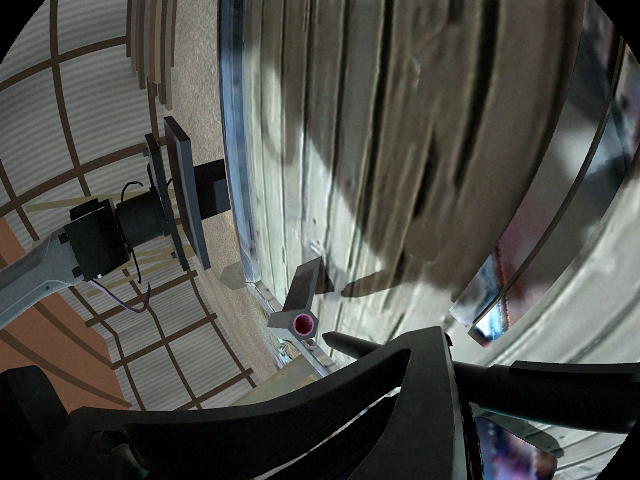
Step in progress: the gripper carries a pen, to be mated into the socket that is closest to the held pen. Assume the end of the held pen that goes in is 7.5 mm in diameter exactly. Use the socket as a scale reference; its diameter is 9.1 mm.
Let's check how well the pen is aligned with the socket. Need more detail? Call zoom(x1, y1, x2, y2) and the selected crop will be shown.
zoom(280, 290, 380, 390)
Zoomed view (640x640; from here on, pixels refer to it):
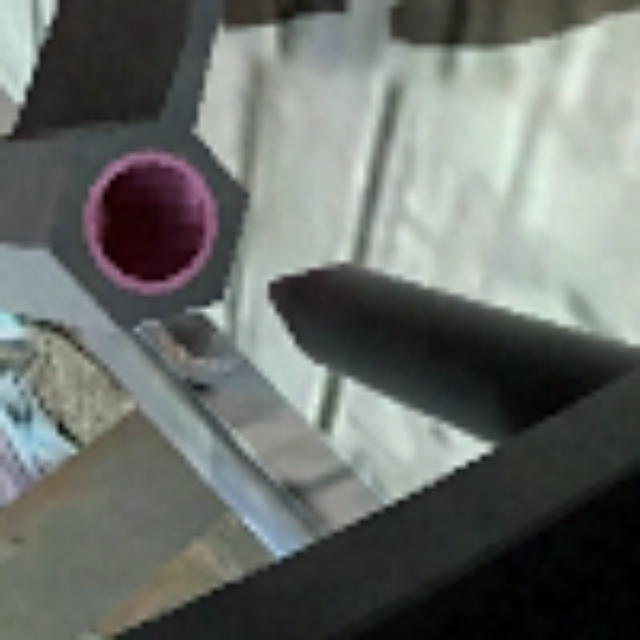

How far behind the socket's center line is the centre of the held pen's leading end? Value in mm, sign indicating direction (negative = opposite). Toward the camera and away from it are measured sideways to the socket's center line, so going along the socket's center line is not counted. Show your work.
Leading end at (272, 288), socket at (151, 221)
Gap along the axis ≈ 1.2 mm
Pushed straight in, it lands at (264, 288)
Its miss has a component of 116.1 px away from the viewer
Scale that way ≈ 11.81 px/mm
Offset = 116.1 / 11.81 = 9.8 mm
Final answer: +9.8

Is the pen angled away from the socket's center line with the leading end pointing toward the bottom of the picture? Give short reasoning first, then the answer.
Leading end at (272, 288)
30 mm back along its center line: (444, 355)
If it were straight, that would be at (512, 301)
The difference has a component of 53.4 px toward the bottom of the picture
At about 16.26 px/mm, that's 53.4 / 16.26 = 3.3 mm
Its back end leans asin(3.3 / 30) = 6° that way, so its leading end points toward the top of the picture
Final answer: no

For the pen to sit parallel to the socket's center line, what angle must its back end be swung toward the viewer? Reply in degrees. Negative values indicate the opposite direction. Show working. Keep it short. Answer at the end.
Leading end at (272, 288)
30 mm back along its center line: (444, 355)
If it were straight, that would be at (512, 301)
The difference has a component of 60.9 px toward the viewer
At about 13.43 px/mm, that's 60.9 / 13.43 = 4.5 mm
Its back end leans asin(4.5 / 30) = 9° that way, so its leading end points away from the viewer
Final answer: -9

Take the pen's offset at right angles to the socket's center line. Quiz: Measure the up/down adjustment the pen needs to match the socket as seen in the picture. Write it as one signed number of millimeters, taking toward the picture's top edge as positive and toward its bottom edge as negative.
+4.7 mm
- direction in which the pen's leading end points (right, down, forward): [-0.33, 0.21, 0.92]
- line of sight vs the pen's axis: 22°
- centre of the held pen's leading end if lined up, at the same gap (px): (158, 222)
